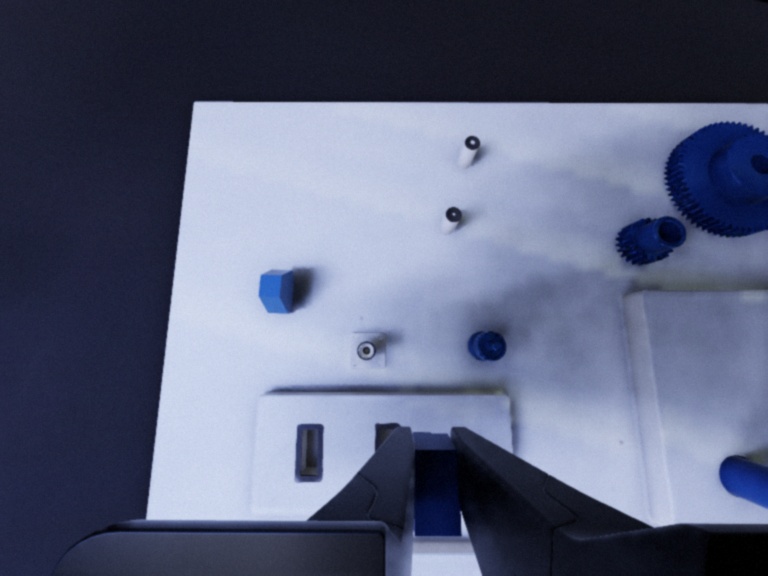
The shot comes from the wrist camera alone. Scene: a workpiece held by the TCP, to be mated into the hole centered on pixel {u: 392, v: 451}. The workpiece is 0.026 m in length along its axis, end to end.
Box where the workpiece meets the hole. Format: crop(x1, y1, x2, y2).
crop(320, 370, 490, 540)
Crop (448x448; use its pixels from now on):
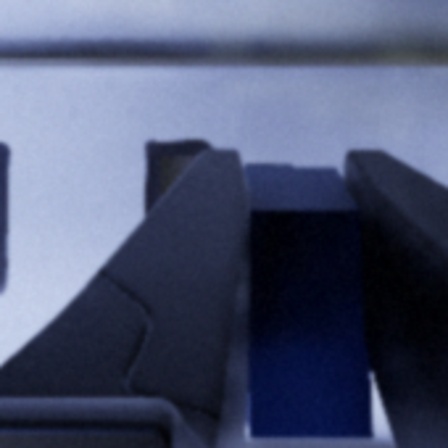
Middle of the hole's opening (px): (189, 213)
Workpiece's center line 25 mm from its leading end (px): (306, 317)
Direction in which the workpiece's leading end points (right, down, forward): [0.00, 0.16, 0.99]
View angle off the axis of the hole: 16 degrees
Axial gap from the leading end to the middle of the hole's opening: 37.2 mm
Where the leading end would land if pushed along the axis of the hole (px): (249, 159)
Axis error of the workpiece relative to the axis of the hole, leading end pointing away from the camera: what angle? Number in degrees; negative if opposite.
-1
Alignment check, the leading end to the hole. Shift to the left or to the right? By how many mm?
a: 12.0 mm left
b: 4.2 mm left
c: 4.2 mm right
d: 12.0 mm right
a
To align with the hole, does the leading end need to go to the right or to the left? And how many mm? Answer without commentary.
Left, 12.0 mm
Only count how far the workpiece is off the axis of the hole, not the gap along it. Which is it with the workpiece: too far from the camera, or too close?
Too close to the camera, 6.3 mm.
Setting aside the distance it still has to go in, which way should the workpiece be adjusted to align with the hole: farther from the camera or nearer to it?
Farther
